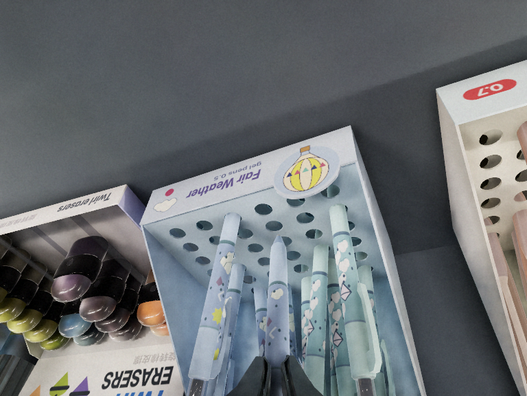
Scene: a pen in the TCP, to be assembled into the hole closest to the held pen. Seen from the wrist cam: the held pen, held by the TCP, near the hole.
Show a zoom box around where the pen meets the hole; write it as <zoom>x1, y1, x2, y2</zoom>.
<zoom>230, 190, 330, 290</zoom>
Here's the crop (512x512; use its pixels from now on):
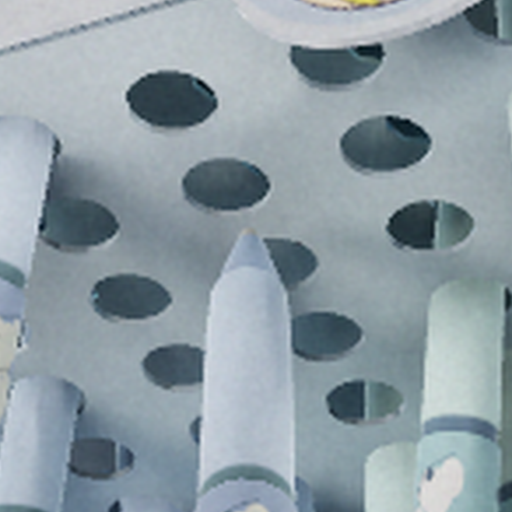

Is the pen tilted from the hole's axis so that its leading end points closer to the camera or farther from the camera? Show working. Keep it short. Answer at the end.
If it were straight, the pen would be seen about 50° from end-on
It's seen about 34° from end-on
Its tail end leans 50 - 34 = 16° closer to the camera, so its leading end points farther from the camera
Answer: farther

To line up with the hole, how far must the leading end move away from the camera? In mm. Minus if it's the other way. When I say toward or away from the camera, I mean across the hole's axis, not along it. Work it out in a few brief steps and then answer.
Leading end at (250, 235), hole at (226, 187)
Gap along the axis ≈ 5.8 mm
Pushed straight in, it lands at (250, 201)
Its miss has a component of 12.9 px farther from the camera
Scale that way ≈ 5.06 px/mm
Offset = 12.9 / 5.06 = 2.5 mm
Answer: -2.5

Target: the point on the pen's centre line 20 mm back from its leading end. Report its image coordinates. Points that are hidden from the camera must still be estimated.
(248, 329)

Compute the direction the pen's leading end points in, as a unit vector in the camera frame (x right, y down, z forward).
[0.05, -0.48, 0.88]

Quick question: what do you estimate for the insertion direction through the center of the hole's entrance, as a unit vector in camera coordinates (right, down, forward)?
[0.05, -0.69, 0.72]

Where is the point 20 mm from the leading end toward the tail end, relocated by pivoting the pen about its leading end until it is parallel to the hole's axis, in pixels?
(247, 361)

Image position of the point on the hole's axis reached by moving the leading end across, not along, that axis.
(225, 221)

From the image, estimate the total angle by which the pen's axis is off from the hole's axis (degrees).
16
